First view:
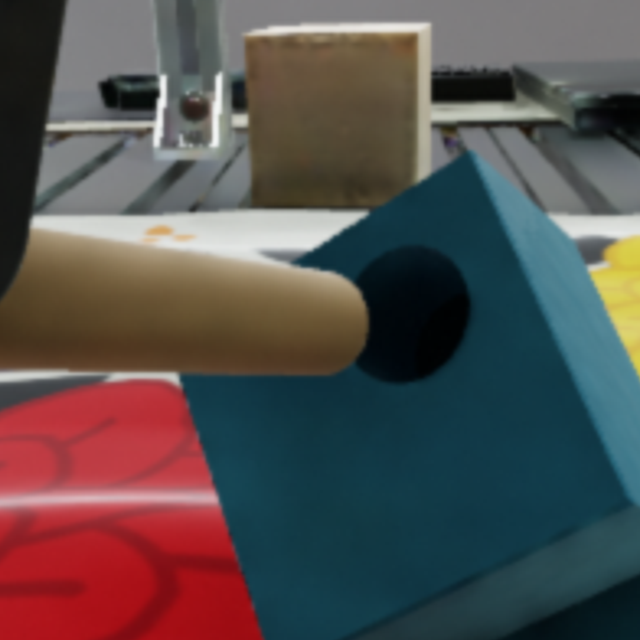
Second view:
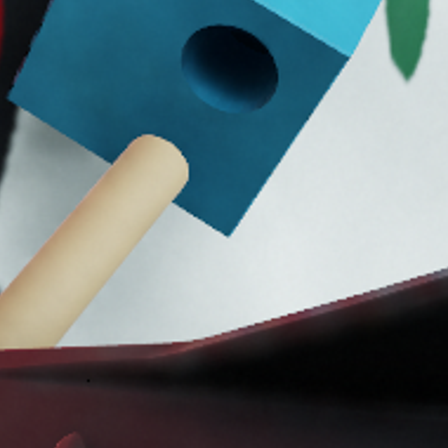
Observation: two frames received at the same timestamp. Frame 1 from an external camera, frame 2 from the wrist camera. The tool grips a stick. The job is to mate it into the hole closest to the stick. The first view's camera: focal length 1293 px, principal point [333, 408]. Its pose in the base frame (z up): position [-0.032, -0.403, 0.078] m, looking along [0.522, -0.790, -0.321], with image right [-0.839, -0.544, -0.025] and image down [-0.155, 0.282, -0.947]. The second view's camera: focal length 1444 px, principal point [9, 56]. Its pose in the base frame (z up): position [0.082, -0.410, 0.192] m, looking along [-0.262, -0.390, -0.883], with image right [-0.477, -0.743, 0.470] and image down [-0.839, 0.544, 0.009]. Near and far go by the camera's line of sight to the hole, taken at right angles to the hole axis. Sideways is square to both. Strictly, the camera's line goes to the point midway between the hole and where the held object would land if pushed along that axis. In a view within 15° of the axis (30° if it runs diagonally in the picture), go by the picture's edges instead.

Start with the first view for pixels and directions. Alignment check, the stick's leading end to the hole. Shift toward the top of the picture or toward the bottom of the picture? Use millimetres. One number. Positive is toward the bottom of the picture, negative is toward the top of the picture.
-3.6
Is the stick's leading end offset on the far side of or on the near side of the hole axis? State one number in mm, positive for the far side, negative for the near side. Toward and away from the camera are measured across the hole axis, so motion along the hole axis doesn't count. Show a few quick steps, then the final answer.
The first view: leading end at [326, 324], hole at [404, 314]
The second view: leading end at [161, 159], hole at [228, 69]
Let g be the gap along the axis, d the offset away from the first view's camera, and s the offset downward in the first view
s ≈ 3.6 mm
In the first view it looks 4.7 mm out along the axis: 0.51 g + 0.86 d - 0.03 s = 4.7
In the second view it looks 12.9 mm out along the axis: 0.59 g - 0.63 d + 0.5 s = 12.9
Solving: g = 15.2 mm, d = -3.4 mm
=> -3.4
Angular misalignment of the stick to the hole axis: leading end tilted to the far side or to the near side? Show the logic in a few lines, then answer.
Leading end at [326, 324]
30 mm back along its center line: [55, 301]
If it were straight, that would be at [58, 194]
The difference has a component of 36.7 px to the near side
At about 13.04 px/mm, that's 36.7 / 13.04 = 2.8 mm
Its tail end leans asin(2.8 / 30) = 5° that way, so its leading end points to the far side
=> Far side
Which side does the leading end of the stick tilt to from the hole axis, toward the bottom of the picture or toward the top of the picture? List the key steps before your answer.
Leading end at [326, 324]
30 mm back along its center line: [55, 301]
If it were straight, that would be at [58, 194]
The difference has a component of 95.7 px toward the bottom of the picture
At about 18.0 px/mm, that's 95.7 / 18.0 = 5.3 mm
Its tail end leans asin(5.3 / 30) = 10° that way, so its leading end points toward the top of the picture
=> Up
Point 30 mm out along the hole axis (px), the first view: [203, 202]
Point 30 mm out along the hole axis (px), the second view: [135, 209]
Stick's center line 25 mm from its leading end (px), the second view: [42, 302]
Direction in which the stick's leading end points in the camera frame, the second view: [0.56, -0.56, 0.61]
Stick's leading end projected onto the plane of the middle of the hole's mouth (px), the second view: [206, 93]
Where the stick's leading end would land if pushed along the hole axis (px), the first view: [415, 367]
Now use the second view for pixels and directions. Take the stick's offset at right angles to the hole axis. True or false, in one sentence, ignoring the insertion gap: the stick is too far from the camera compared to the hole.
True, it is too far from the camera.
